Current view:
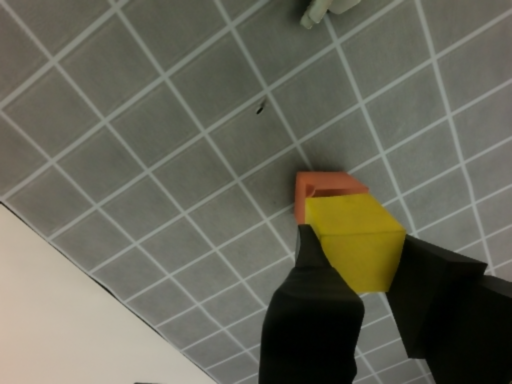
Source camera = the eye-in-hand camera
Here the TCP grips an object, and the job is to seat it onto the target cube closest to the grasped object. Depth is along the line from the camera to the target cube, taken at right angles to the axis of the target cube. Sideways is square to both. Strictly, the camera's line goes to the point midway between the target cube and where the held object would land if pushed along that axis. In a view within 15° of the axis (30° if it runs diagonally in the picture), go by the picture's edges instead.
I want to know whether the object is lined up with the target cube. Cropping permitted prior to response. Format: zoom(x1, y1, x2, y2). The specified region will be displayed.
zoom(250, 150, 390, 290)
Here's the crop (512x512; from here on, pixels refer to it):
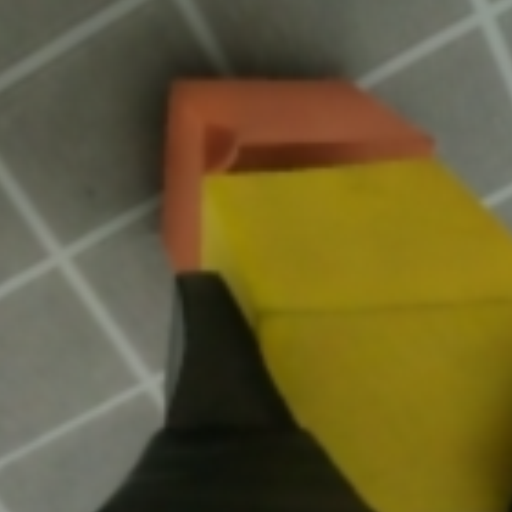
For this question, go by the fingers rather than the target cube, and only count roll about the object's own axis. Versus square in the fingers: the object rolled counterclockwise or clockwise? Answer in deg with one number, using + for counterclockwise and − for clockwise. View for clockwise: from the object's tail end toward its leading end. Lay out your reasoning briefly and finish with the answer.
Across its leading end, its midline runs from (199, 271) to (423, 261)
Square in the fingers, that would run from (199, 261) to (421, 271)
So it's rolled about 6° counterclockwise
Answer: 6
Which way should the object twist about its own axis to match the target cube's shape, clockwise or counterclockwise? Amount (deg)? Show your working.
Across its leading end, its midline runs from (199, 271) to (423, 261)
Matched to the target cube, that would run from (199, 265) to (422, 267)
So it's rolled about 4° counterclockwise
Answer: clockwise, 4 deg
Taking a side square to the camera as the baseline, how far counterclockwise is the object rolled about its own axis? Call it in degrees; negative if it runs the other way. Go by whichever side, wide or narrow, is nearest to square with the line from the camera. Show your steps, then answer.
Across its leading end, its midline runs from (199, 271) to (423, 261)
Square to the camera, that would run from (209, 311) to (417, 218)
So it's rolled about 26° clockwise
Answer: -26
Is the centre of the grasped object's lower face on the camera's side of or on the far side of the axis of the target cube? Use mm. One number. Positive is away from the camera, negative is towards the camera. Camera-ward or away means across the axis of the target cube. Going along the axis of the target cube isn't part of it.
-2.3
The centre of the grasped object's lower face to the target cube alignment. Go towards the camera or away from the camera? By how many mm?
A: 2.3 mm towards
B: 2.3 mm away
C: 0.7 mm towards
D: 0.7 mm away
B
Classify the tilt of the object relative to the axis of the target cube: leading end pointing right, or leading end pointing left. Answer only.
right
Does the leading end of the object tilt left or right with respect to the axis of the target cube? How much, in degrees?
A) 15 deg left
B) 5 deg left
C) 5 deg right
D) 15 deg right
C
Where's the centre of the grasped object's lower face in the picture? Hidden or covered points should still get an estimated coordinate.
(310, 266)
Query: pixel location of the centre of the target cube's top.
(314, 241)
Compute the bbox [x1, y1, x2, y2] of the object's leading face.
[197, 157, 438, 363]
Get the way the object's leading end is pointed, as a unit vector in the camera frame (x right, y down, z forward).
[0.04, -0.40, 0.91]
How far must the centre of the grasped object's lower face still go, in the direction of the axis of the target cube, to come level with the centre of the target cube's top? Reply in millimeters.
8.0 mm
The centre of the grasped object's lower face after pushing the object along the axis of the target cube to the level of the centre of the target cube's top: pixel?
(292, 242)
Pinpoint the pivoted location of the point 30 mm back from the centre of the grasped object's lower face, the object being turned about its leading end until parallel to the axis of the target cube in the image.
(399, 390)
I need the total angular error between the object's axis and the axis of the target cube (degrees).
5 deg
